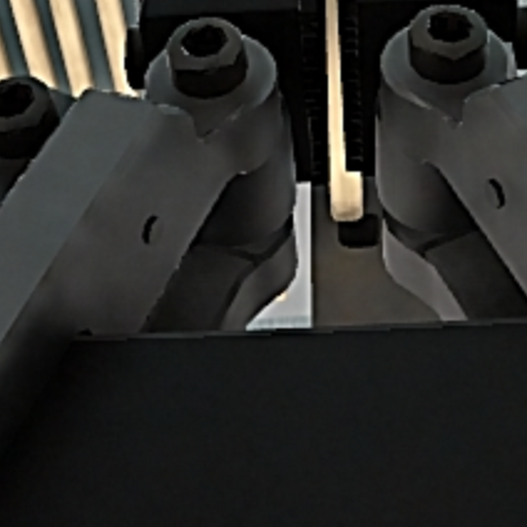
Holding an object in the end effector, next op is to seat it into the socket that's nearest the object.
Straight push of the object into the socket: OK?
No. Swing the object's tail end 3° away from the camera, pivoting on its leading end. Shift the object 0.0022 m right and 0.0033 m towards the camera. Then slide it straight in.
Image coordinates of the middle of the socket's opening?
(359, 230)
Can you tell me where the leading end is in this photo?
(347, 209)
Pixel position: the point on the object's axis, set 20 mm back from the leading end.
(343, 141)
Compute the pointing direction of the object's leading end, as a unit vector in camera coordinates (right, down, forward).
[0.01, 0.57, 0.82]
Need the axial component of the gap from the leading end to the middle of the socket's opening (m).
0.0018
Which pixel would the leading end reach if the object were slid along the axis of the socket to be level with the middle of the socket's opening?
(347, 216)
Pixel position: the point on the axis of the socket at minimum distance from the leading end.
(359, 223)
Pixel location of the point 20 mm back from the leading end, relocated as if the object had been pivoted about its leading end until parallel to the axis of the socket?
(345, 135)
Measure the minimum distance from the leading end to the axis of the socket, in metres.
0.0040
